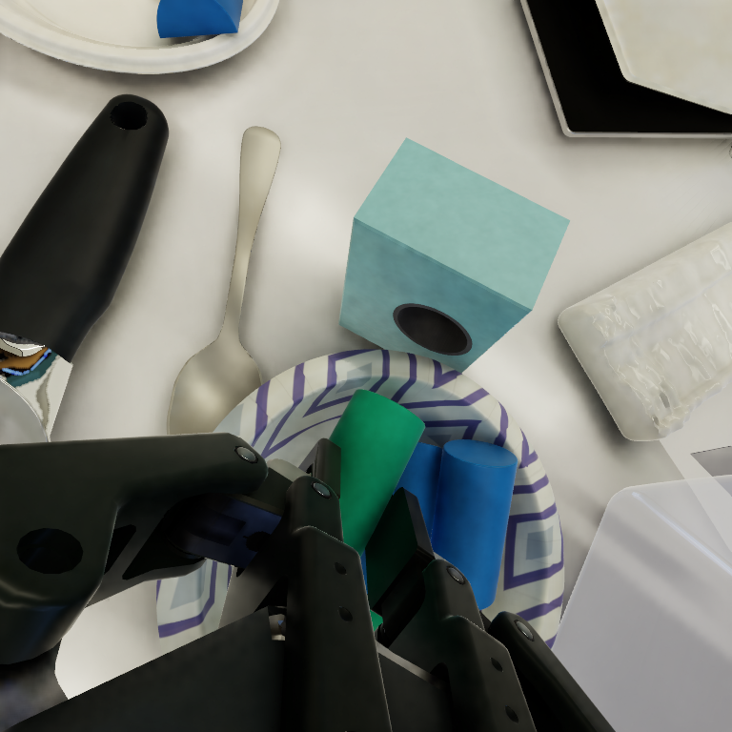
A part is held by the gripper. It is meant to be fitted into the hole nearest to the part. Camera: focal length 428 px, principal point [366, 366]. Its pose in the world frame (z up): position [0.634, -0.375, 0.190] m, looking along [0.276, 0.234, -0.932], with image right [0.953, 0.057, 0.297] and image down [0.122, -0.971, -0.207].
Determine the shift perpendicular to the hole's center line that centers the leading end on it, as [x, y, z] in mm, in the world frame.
[0.3, -0.2, 0.2]
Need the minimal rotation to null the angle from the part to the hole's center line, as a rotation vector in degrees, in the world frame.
[-4, 2, -1]
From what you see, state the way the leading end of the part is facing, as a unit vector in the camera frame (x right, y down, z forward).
[0.47, -0.85, 0.25]
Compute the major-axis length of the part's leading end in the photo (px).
79 px
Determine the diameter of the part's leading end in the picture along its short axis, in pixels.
15 px
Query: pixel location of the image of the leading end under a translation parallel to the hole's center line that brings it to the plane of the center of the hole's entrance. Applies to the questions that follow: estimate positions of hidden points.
[430, 330]
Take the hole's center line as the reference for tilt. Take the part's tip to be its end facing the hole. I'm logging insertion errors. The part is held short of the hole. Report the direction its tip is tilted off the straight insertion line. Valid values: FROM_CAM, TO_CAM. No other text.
TO_CAM
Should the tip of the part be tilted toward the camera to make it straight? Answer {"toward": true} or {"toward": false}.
{"toward": false}
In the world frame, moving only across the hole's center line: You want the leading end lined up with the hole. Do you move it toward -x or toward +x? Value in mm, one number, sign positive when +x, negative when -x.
0.3
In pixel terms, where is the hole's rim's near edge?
[440, 313]
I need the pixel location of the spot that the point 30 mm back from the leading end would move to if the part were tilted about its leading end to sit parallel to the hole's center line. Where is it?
[351, 484]
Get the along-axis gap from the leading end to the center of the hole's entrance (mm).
35.2 mm
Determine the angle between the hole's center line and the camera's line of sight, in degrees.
63°
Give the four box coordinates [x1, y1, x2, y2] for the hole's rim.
[397, 306, 467, 352]
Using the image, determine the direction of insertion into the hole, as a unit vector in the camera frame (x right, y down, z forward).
[0.46, -0.82, 0.33]
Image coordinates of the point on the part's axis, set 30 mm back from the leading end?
[350, 484]
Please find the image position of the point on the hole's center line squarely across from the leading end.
[391, 408]
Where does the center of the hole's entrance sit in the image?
[431, 330]
